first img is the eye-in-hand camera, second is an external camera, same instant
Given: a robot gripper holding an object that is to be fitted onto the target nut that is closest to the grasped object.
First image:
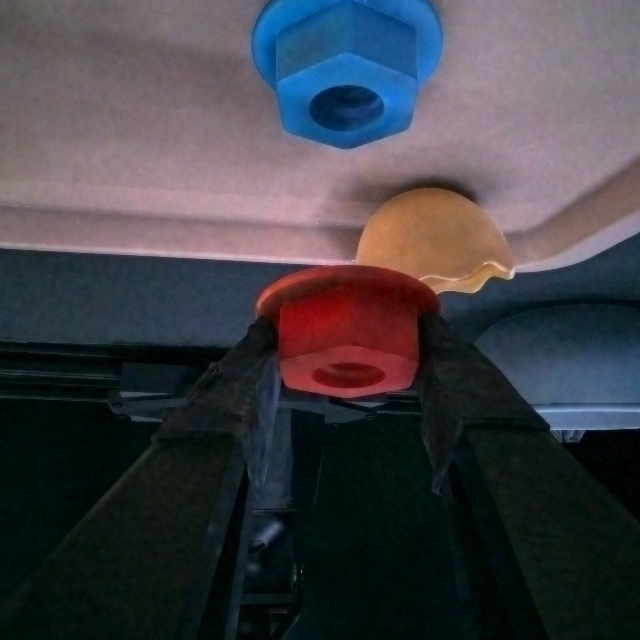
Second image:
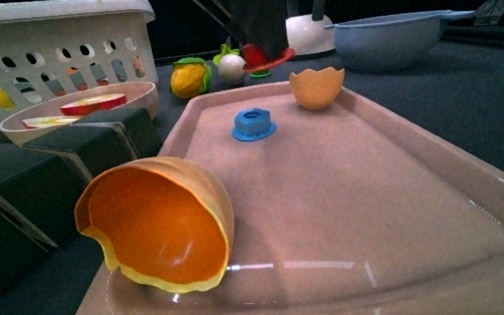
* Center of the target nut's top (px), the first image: (346, 110)
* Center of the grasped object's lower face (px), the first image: (347, 310)
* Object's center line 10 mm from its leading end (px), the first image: (347, 359)
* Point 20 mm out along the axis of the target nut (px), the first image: (346, 214)
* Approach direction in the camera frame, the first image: [0.01, -0.97, 0.25]
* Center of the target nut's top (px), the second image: (251, 114)
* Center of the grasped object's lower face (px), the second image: (268, 61)
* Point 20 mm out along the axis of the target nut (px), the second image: (248, 86)
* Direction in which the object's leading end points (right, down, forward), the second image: [0.31, 0.76, 0.57]
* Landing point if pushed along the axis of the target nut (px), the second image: (271, 110)
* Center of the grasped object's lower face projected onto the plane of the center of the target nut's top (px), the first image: (347, 156)

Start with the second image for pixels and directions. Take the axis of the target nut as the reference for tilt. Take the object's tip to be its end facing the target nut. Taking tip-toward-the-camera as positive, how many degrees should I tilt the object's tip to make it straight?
3 degrees

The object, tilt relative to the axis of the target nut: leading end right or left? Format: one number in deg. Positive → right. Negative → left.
+11

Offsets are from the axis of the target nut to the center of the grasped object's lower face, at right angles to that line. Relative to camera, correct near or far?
Near

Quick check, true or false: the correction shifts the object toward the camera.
True

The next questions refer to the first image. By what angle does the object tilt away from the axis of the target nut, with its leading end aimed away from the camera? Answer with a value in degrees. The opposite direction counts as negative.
+11

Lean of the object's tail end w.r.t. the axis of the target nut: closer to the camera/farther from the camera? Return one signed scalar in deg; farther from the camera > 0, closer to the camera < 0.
-11
